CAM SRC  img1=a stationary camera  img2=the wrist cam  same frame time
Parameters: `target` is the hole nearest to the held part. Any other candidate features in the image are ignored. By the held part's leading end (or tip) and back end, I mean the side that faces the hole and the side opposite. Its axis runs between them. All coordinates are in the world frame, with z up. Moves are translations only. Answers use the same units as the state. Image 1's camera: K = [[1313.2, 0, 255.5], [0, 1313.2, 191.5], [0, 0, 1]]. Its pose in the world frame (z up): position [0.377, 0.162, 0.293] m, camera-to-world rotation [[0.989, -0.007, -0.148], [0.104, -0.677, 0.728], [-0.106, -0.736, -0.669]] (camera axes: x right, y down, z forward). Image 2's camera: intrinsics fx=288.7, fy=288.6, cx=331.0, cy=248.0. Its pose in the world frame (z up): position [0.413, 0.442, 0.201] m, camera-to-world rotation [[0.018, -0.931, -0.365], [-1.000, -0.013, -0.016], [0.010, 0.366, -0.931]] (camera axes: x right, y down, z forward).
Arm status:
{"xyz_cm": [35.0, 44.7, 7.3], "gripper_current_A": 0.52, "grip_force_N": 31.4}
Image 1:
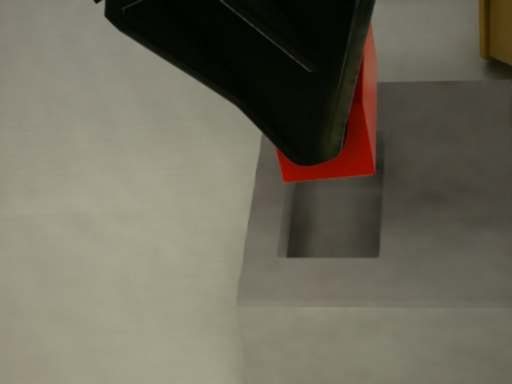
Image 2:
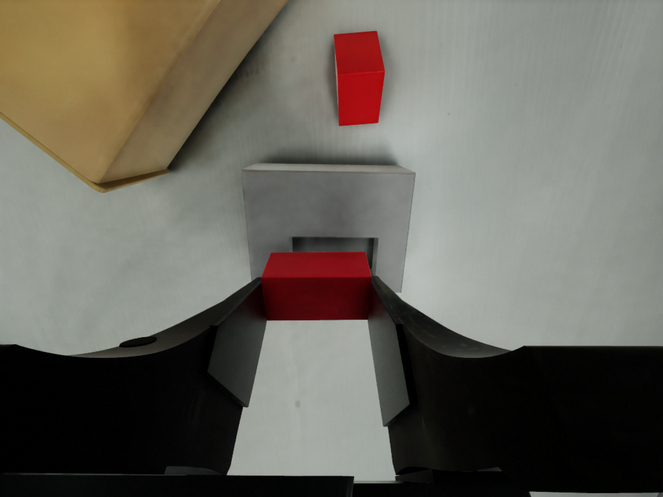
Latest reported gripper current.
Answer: 0.52 A

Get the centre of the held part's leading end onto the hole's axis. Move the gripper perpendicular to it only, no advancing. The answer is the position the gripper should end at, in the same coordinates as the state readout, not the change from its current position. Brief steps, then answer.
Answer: Now at [35.0, 44.7, 7.3]
Move by [-0.1, -0.8, 0.0]
x: 35.0 - 0.1 = 34.9
y: 44.7 - 0.8 = 43.9
z: 7.3 + 0.0 = 7.3
Final answer: [34.9, 43.9, 7.3]
